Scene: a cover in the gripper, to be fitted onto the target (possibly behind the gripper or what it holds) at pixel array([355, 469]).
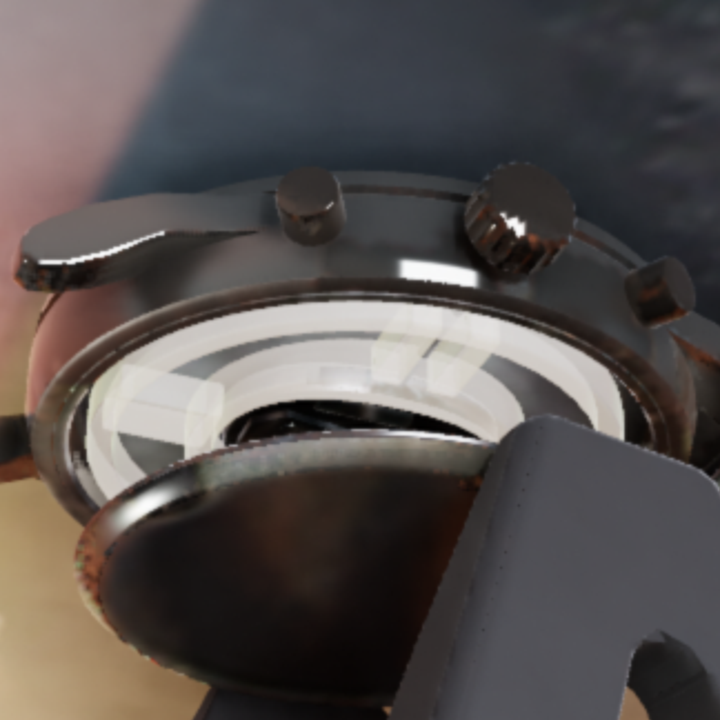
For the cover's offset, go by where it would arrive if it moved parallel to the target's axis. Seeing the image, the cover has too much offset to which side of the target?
The right
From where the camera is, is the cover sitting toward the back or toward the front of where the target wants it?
back
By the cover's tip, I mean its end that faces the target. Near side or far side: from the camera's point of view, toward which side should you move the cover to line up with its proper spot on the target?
Near side
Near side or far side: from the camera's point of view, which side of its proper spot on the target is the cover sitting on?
Far side
